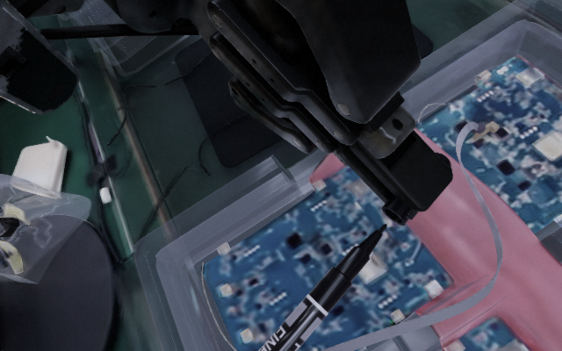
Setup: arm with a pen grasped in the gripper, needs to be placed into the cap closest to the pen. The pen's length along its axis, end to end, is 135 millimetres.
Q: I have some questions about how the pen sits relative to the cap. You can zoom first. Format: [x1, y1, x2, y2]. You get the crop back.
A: [310, 190, 420, 300]
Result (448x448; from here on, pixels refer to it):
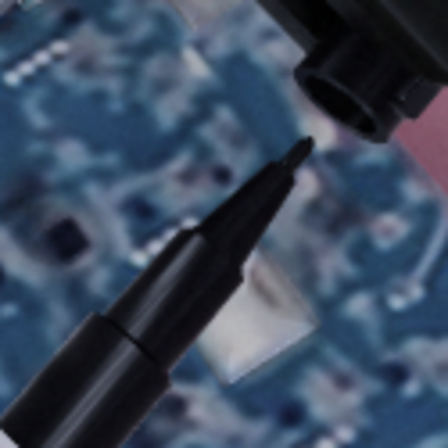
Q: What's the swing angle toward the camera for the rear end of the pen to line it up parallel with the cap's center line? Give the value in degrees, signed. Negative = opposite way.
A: 0
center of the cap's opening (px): (340, 104)
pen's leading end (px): (312, 138)
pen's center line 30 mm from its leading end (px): (106, 377)
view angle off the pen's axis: 74°
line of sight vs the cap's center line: 72°
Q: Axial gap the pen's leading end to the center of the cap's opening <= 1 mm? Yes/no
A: no
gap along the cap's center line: 5.0 mm
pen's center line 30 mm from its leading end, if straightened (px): (103, 374)
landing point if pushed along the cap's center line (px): (345, 100)
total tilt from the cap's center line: 1°
